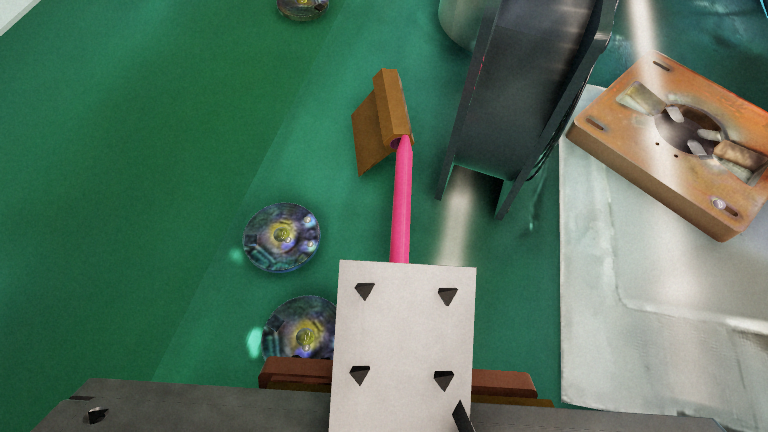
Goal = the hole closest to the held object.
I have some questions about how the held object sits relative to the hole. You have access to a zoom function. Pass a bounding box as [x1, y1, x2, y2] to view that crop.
[360, 90, 460, 190]
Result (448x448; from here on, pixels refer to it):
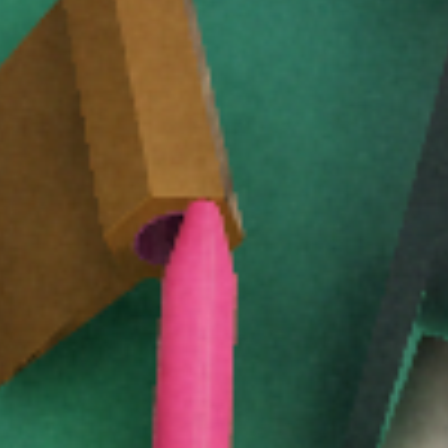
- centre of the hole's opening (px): (174, 239)
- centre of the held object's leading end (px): (202, 212)
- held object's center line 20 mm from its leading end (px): (196, 340)
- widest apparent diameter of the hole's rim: 77 px
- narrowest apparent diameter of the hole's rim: 49 px
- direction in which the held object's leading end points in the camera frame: [0.07, -0.82, 0.57]
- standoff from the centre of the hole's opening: 1.0 mm
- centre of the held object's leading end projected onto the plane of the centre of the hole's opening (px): (201, 206)
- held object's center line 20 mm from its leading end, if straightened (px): (230, 349)

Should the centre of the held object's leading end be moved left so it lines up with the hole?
yes

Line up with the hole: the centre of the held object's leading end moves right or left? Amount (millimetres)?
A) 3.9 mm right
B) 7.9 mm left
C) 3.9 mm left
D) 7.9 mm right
C

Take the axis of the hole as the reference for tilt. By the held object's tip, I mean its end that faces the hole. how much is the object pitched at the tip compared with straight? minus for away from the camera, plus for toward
-7°

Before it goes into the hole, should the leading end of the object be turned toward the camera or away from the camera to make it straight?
toward

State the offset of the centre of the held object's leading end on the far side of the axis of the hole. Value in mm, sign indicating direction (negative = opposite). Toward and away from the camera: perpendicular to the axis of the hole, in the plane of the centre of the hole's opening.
-5.1

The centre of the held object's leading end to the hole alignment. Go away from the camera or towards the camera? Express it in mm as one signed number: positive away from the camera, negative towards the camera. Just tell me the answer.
+5.1
